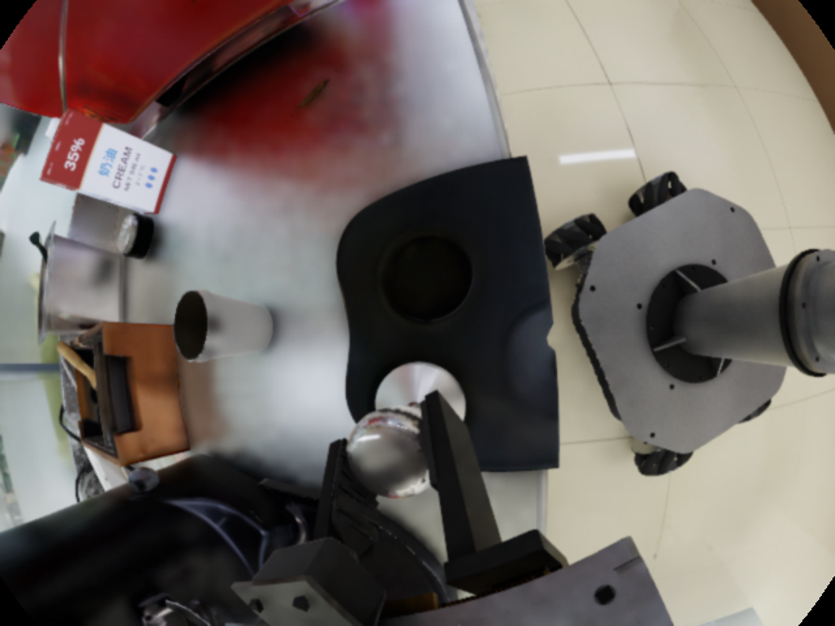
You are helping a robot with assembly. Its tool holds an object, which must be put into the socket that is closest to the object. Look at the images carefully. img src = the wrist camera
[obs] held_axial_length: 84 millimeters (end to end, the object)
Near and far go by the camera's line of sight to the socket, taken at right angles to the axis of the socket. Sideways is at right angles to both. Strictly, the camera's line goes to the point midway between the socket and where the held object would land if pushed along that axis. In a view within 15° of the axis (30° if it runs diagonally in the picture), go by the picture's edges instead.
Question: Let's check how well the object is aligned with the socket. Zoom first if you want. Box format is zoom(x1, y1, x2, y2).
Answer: zoom(220, 290, 520, 590)
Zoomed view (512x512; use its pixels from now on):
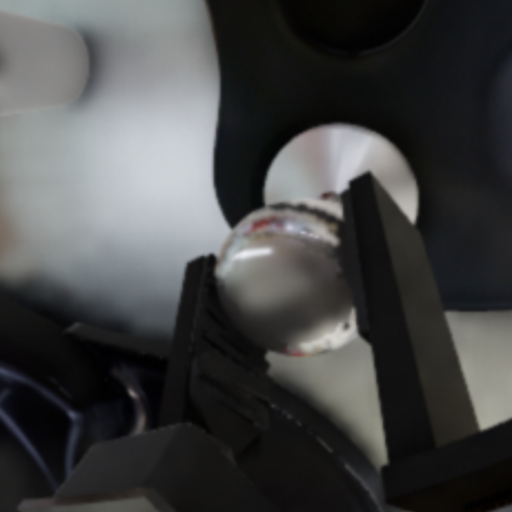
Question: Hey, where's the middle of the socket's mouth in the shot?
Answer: (326, 203)
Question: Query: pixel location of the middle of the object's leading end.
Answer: (341, 197)
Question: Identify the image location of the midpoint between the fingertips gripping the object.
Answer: (301, 253)
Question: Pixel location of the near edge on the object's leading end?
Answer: (405, 158)
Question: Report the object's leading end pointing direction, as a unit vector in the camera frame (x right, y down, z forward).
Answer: [0.17, -0.04, 0.98]
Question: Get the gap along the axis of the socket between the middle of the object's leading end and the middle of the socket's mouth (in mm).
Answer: 8 mm
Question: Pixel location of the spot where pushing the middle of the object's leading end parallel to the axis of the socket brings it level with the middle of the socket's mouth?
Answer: (348, 193)
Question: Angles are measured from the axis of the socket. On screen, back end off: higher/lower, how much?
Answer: Lower, 10°
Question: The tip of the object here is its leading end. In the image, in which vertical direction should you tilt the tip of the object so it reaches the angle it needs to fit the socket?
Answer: Down
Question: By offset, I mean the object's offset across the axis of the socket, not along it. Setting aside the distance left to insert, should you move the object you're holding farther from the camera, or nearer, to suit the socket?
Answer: Farther
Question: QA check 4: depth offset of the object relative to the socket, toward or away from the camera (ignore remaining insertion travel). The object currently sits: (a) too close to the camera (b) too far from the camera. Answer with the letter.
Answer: a
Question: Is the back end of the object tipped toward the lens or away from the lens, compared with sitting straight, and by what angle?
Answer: Toward the lens, 5°
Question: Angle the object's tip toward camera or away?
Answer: toward
